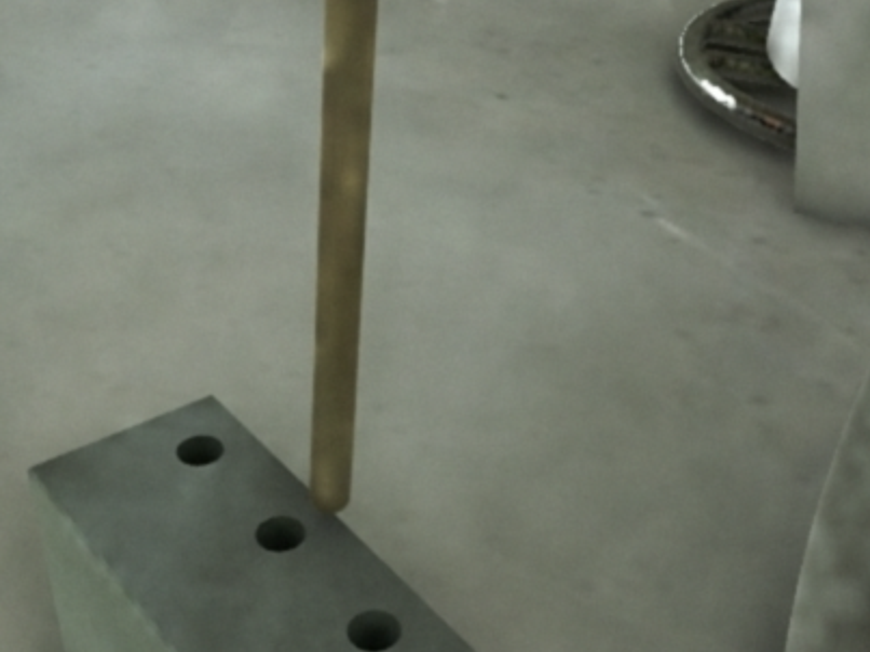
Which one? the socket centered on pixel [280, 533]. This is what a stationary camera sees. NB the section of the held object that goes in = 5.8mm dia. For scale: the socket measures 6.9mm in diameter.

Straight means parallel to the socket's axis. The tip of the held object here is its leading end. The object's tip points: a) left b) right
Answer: a
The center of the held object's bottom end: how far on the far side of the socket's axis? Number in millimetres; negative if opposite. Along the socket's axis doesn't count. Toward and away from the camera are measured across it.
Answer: 4.7
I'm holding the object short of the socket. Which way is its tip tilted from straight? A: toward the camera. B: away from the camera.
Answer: A
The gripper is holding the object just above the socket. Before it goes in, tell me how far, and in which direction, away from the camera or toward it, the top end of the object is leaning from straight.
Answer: 5 degrees, away from the camera
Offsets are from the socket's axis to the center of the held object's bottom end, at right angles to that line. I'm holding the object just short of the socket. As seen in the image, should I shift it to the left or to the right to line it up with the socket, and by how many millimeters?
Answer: To the left, 6.8 mm
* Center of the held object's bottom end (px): [329, 505]
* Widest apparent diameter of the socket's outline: 51 px
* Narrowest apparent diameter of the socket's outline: 35 px
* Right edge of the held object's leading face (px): [350, 505]
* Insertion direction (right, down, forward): [-0.06, 0.79, 0.61]
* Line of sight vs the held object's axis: 53 degrees
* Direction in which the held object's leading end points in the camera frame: [-0.09, 0.84, 0.53]
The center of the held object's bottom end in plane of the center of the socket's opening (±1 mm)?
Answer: Yes
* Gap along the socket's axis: 0.6 mm
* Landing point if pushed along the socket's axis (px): [329, 508]
